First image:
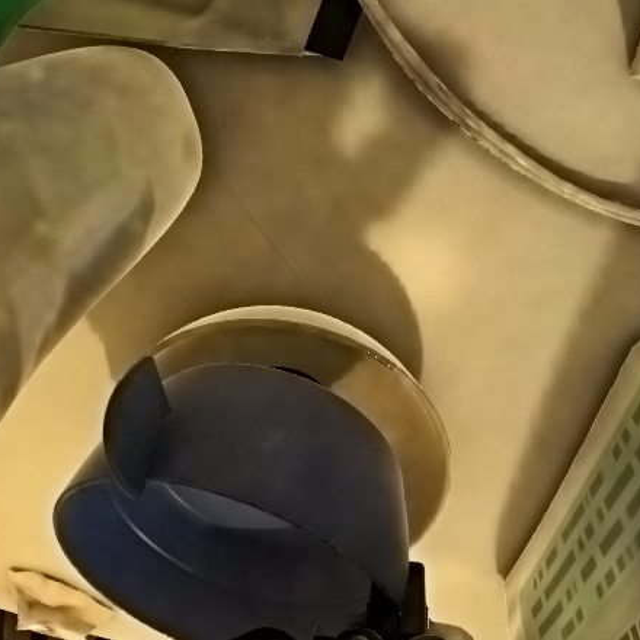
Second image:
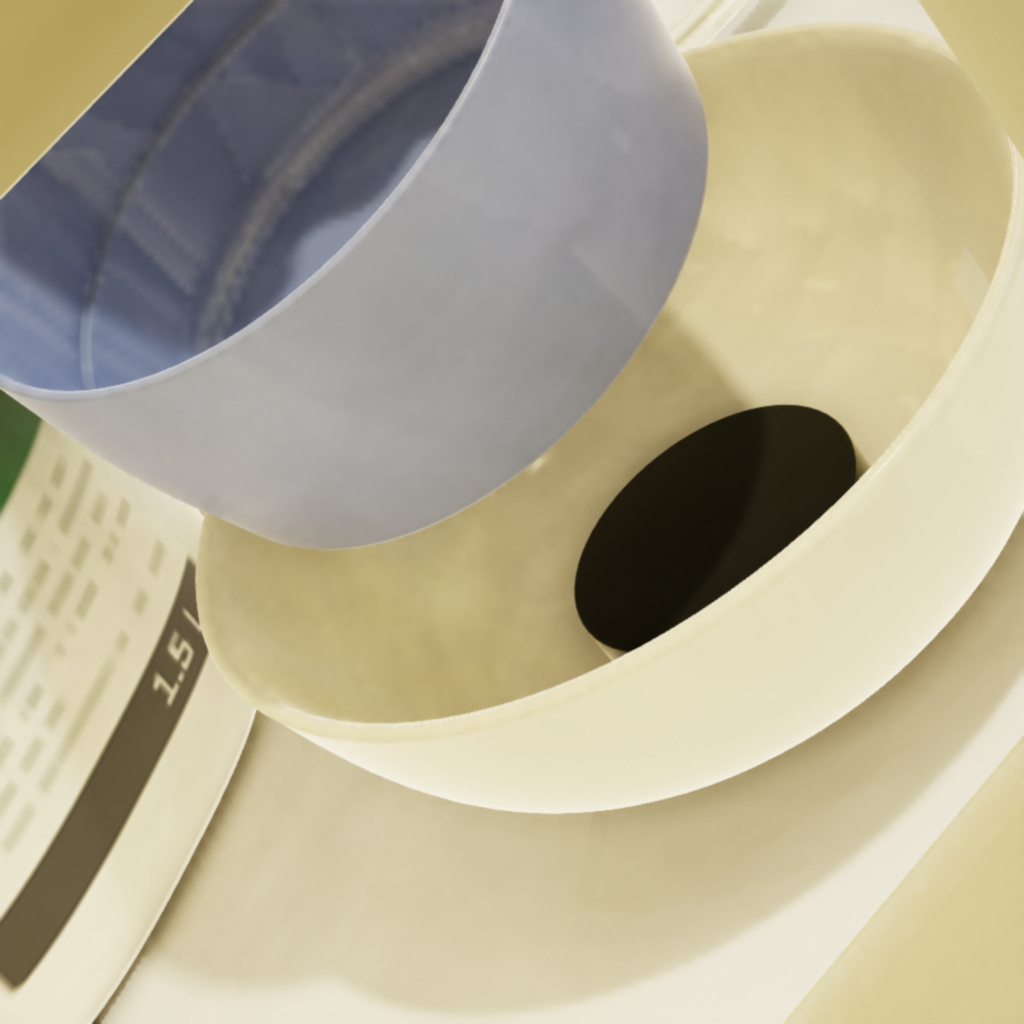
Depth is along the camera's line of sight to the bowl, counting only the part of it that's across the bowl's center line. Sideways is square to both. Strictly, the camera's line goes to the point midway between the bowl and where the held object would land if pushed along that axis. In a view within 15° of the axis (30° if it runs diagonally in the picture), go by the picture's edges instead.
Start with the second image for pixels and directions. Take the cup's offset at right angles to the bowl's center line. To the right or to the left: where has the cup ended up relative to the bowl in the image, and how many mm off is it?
To the left, 9 mm
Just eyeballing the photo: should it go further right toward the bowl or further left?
It should go further right.
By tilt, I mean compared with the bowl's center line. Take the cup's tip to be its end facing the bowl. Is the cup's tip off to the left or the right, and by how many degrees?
The right, 7°
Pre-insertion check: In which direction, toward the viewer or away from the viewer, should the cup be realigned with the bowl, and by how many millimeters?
Toward the viewer, 19 mm
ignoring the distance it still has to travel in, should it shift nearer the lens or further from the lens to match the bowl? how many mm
nearer the lens, 19 mm
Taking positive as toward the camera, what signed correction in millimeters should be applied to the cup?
+19 mm
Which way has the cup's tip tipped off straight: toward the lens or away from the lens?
Away from the lens, by 9°.
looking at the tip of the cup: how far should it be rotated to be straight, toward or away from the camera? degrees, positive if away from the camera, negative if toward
-9°
